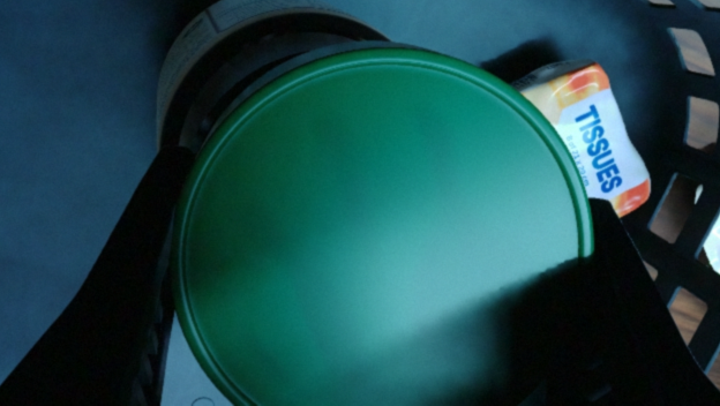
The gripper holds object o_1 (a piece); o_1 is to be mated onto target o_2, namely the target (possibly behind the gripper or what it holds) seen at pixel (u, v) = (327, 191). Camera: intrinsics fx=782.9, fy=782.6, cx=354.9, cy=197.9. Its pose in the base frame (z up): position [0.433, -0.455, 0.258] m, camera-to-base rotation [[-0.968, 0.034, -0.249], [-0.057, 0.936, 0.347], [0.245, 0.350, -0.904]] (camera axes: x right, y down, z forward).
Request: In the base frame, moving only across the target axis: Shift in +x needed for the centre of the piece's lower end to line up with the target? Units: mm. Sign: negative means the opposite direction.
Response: 3.6
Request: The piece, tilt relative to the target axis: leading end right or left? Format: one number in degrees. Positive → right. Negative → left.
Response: 9
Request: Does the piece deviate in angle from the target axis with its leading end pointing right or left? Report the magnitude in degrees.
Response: 9° right
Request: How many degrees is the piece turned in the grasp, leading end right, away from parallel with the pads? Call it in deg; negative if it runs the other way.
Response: -1
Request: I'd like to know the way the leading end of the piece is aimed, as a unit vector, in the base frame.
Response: [-0.17, 0.14, -0.98]
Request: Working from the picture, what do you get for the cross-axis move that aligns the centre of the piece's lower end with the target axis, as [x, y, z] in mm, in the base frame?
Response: [3.6, 0.3, 0.0]
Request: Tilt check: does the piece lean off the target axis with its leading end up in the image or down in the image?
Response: Down
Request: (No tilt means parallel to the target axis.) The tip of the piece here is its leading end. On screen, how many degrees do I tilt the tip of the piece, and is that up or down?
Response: 8°, up
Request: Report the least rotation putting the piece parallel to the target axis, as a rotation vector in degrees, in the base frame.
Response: [-8, -10, 0]
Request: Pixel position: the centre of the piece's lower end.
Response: [370, 228]
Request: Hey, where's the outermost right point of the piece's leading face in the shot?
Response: [550, 217]
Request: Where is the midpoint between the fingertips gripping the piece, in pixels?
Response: [381, 194]
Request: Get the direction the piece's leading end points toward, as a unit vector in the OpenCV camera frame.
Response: [-0.09, -0.22, 0.97]
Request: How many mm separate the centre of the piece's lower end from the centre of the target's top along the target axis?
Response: 20.8 mm
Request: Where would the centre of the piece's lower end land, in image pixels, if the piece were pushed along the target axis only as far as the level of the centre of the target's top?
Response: [344, 189]
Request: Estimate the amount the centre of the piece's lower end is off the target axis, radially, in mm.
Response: 3.7
